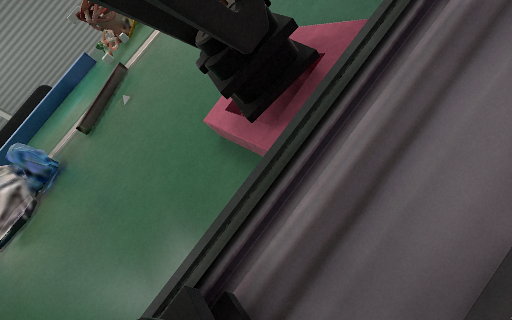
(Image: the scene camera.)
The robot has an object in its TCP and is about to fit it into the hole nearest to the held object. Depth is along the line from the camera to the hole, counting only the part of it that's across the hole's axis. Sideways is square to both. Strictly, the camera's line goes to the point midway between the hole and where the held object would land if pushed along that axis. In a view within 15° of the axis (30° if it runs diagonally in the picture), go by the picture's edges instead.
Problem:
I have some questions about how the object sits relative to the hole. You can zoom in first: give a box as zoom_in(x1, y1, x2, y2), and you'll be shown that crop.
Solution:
zoom_in(150, 0, 350, 200)
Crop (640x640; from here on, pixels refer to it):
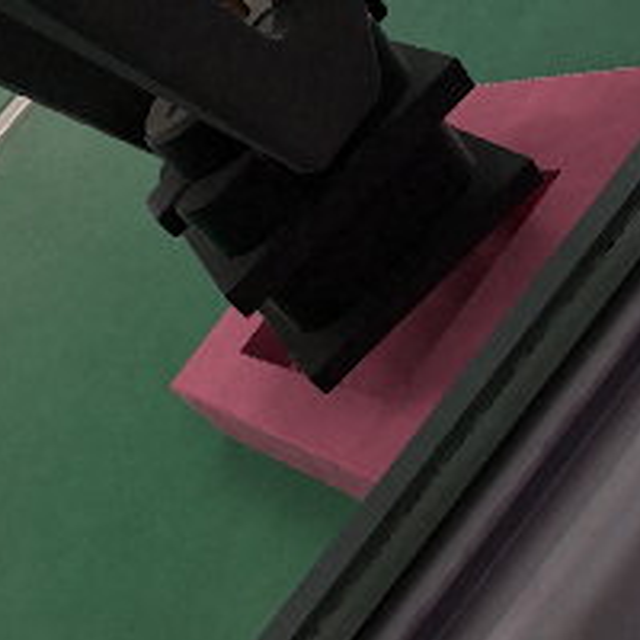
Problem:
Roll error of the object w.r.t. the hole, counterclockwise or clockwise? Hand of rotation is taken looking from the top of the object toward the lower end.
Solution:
Clockwise
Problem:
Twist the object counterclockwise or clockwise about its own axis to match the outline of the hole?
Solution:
Counterclockwise
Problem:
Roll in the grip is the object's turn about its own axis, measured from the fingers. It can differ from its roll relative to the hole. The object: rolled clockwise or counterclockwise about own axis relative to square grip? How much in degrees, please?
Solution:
18° clockwise
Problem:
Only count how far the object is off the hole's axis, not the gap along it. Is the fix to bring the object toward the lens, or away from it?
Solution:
Away from the lens, 3.5 mm.
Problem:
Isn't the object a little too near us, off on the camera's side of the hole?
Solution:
Yes
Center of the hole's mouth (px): [383, 271]
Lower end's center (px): [375, 245]
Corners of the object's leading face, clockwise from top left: [416, 121], [547, 179], [326, 397], [249, 294]
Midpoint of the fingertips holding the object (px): [275, 136]
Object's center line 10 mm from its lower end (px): [335, 198]
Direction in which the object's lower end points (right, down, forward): [0.62, 0.51, 0.59]
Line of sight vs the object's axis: 64°
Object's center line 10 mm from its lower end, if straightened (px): [337, 198]
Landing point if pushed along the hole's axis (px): [398, 272]
